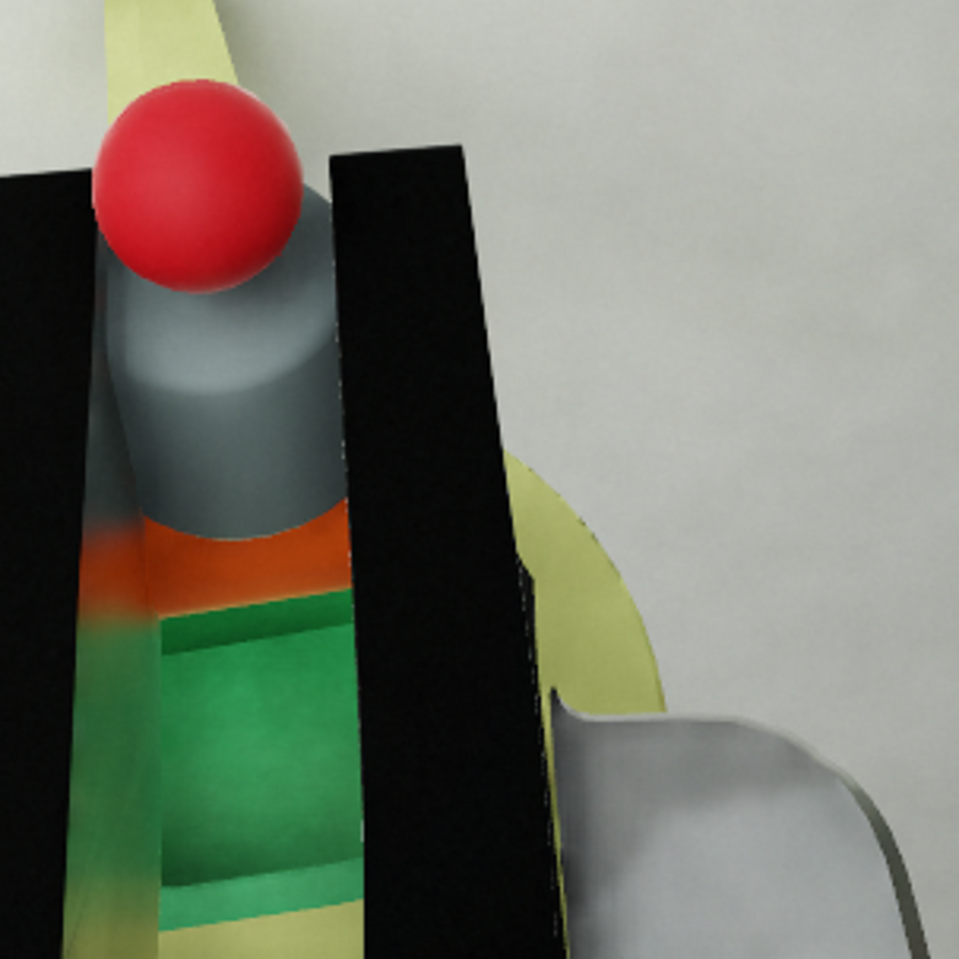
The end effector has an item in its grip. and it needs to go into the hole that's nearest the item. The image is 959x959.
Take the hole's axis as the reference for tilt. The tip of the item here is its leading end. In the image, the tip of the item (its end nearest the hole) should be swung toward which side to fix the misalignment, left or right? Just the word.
left

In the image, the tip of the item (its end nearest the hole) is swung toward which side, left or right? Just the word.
right

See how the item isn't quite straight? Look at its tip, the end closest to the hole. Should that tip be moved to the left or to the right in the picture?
Left

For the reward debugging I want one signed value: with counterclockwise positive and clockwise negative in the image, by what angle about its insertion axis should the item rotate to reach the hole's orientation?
2°

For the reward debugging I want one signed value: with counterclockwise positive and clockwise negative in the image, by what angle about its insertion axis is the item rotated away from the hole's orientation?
-2°

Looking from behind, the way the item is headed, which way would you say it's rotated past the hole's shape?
Clockwise.

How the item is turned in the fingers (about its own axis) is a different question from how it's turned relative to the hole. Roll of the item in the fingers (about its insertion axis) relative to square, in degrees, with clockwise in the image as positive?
-6°

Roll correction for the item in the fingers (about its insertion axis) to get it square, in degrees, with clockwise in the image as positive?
6°
